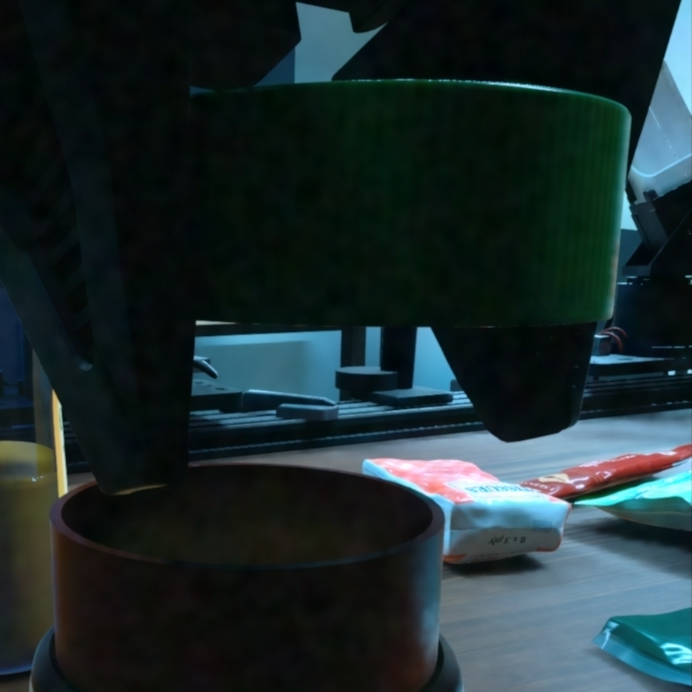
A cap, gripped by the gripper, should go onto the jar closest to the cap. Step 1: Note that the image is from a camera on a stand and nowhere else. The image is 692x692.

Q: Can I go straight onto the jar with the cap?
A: Not yet. Move the cap 15 mm left and 2 mm away from the camera. Then guide it straight on.
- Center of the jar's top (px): [244, 504]
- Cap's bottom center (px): [347, 310]
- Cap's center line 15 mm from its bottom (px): [352, 199]
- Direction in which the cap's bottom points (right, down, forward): [-0.01, 0.97, 0.23]
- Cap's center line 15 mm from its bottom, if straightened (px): [350, 199]
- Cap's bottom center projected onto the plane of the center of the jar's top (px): [341, 510]
